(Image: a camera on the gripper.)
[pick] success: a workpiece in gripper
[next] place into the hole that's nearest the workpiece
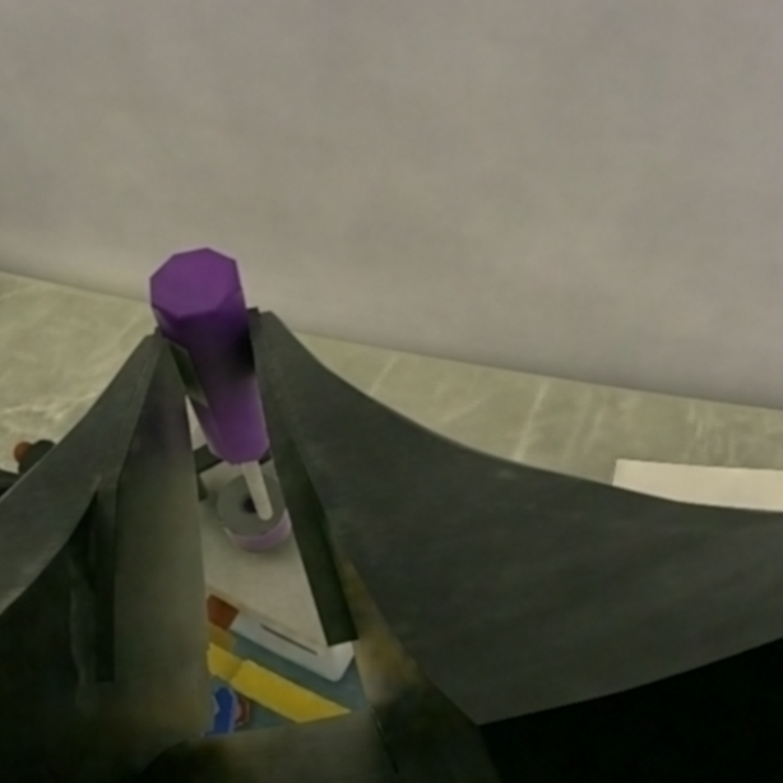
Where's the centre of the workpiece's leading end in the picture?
(266, 516)

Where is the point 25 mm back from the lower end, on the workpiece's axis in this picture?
(259, 494)

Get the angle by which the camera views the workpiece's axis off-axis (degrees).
19.0 degrees

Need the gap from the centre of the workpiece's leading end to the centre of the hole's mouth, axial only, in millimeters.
8 mm

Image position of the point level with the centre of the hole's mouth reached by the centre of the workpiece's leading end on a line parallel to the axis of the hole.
(269, 523)

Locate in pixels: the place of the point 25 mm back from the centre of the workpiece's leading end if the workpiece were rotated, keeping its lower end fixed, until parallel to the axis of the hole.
(257, 491)

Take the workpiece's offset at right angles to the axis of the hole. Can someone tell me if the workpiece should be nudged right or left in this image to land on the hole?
It should be nudged left.

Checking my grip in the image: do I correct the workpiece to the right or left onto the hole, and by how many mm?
Left, 4 mm

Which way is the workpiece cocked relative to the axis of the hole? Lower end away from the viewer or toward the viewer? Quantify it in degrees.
away, 2.7 degrees

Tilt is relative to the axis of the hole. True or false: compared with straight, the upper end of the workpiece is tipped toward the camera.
True

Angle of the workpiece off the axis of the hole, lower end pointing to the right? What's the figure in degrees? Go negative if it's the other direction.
-0.4

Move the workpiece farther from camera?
Yes
